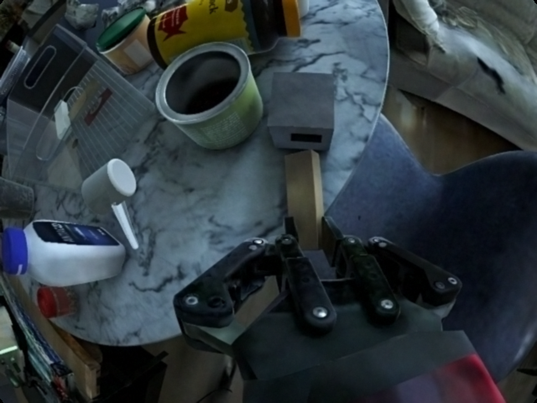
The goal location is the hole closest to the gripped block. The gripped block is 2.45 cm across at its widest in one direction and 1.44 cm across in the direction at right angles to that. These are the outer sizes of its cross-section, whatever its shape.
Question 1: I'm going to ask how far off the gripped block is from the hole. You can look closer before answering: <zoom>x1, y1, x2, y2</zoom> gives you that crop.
<zoom>230, 110, 390, 270</zoom>
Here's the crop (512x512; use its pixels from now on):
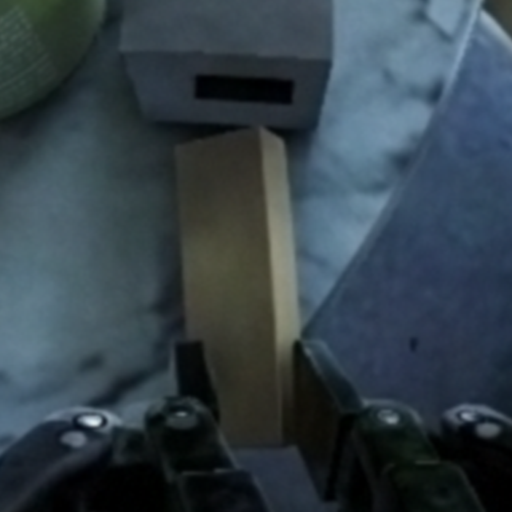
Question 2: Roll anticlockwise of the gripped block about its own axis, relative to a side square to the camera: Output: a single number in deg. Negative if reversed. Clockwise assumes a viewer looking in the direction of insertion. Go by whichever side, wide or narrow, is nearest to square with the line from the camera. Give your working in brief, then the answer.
Across its leading end, its midline runs from (188, 152) to (273, 132)
Square to the camera, that would run from (181, 145) to (277, 138)
So it's rolled about 27° anticlockwise
So: +27
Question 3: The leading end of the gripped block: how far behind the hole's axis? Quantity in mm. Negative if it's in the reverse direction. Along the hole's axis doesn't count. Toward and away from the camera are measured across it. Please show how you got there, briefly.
Leading end at (229, 142), hole at (242, 89)
Gap along the axis ≈ 13.6 mm
Pushed straight in, it lands at (232, 93)
Its miss has a component of 4.3 px away from the viewer
Scale that way ≈ 1.54 px/mm
Offset = 4.3 / 1.54 = 2.8 mm
So: +2.8
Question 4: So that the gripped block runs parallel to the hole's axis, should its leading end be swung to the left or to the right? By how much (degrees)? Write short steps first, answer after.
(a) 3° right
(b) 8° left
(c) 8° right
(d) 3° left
Leading end at (229, 142)
50 mm back along its center line: (242, 340)
If it were straight, that would be at (213, 340)
The difference has a component of 29.4 px to the right
At about 4.14 px/mm, that's 29.4 / 4.14 = 7.1 mm
Its rear end leans asin(7.1 / 50) = 8° that way, so its leading end points to the left
So: c
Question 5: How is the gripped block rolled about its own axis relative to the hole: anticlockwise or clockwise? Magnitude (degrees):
anticlockwise, 27°
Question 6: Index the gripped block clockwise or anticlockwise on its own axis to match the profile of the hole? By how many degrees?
clockwise, 27°
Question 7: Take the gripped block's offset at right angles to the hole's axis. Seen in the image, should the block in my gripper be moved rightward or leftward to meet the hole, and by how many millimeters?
Rightward, 2.5 mm
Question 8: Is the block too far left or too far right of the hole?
left
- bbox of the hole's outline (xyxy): [189, 74, 295, 104]
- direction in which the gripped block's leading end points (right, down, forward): [-0.04, -0.99, 0.13]
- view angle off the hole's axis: 66°
